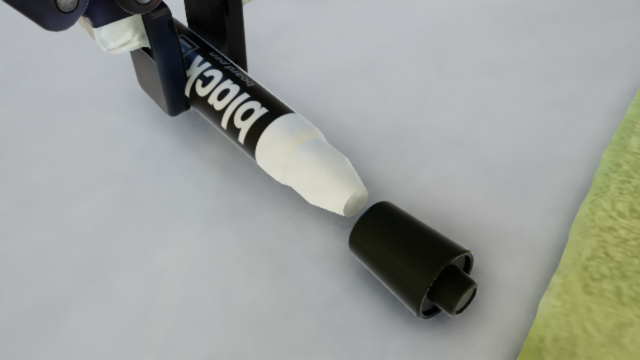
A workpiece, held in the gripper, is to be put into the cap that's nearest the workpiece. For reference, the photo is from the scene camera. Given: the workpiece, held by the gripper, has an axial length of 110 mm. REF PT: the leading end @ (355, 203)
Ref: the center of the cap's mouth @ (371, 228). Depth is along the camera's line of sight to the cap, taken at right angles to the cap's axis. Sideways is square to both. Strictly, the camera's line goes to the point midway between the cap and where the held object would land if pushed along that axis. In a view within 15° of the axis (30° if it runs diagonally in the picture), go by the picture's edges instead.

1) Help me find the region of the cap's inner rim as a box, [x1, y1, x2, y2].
[349, 201, 393, 253]
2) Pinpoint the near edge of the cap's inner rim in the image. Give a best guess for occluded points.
(359, 219)
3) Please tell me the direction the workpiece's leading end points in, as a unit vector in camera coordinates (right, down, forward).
[0.64, 0.54, -0.54]
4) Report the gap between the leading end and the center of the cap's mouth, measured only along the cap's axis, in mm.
5.7 mm
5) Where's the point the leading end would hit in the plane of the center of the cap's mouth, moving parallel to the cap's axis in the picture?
(372, 215)
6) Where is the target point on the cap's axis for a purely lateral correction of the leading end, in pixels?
(355, 215)
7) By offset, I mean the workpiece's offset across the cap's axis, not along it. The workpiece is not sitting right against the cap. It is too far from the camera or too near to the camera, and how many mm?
Too near to the camera, by 3.3 mm.
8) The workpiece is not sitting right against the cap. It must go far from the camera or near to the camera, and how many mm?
Far from the camera, by 3.3 mm.
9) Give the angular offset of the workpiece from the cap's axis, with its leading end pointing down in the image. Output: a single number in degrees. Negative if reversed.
2
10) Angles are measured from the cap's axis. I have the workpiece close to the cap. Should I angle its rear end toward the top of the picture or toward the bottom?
Bottom
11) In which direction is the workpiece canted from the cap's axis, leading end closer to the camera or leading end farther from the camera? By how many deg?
farther, 1°
